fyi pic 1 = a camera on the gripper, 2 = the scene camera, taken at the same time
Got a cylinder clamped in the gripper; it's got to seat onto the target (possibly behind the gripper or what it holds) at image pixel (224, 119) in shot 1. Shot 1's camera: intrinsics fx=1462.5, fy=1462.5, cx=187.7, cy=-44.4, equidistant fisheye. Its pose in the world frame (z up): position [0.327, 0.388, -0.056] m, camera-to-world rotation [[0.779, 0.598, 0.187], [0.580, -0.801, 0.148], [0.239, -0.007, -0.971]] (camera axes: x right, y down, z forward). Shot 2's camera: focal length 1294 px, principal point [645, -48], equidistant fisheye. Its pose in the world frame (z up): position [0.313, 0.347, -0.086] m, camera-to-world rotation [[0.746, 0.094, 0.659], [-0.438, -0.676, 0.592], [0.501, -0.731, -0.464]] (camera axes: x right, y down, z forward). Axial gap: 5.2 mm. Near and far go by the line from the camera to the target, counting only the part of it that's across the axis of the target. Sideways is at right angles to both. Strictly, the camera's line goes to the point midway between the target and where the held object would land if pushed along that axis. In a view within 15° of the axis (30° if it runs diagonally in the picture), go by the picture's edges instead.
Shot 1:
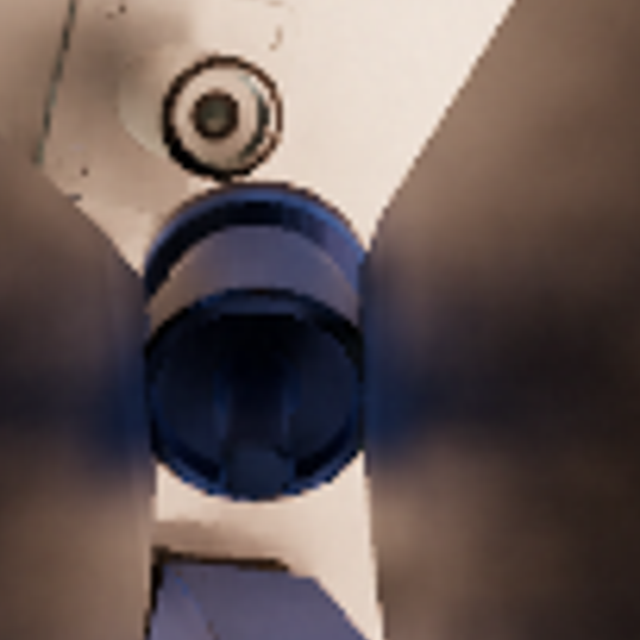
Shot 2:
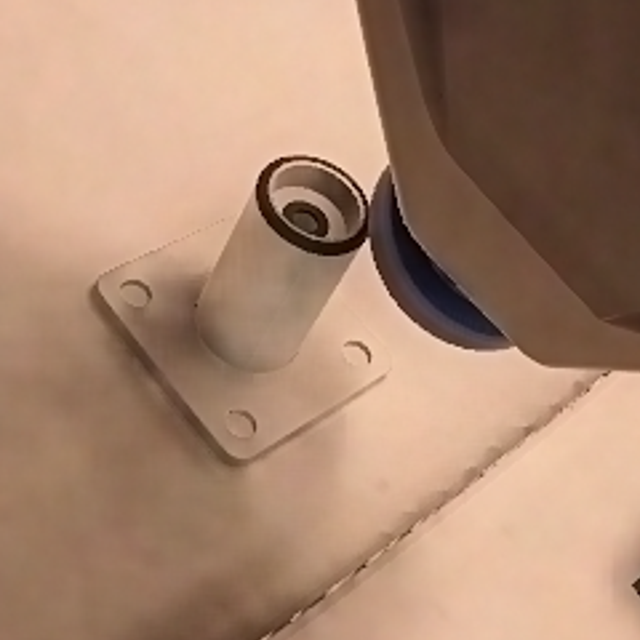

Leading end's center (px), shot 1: [255, 283]
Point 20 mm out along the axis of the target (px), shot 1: [325, 157]
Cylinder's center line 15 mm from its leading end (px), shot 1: [256, 400]
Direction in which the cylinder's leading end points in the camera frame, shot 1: [0.04, -0.21, 0.98]
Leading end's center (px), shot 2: [471, 242]
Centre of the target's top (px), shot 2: [317, 200]
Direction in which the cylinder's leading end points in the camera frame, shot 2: [-0.55, 0.47, 0.69]
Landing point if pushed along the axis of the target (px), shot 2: [438, 288]
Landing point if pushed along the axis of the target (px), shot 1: [233, 267]
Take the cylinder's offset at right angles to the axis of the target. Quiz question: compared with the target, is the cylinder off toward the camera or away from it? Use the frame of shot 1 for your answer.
Away from it
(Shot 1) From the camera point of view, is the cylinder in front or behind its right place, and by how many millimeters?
Behind, 6 mm
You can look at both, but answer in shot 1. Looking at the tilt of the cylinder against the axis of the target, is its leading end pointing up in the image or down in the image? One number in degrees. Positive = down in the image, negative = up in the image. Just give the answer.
-19
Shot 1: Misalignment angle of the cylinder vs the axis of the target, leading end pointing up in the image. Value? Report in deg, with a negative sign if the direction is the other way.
19
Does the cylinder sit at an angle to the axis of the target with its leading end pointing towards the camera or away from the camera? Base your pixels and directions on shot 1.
Away
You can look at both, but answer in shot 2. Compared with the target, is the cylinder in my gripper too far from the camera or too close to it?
It's too close to the camera.
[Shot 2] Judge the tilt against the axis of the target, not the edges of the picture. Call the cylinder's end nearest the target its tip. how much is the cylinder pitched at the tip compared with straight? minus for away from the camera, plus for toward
-18°
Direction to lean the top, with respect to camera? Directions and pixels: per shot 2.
Away from the camera.
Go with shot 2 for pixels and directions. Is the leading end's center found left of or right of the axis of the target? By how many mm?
10 mm right
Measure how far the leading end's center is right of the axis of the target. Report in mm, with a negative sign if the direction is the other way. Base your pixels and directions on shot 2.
10
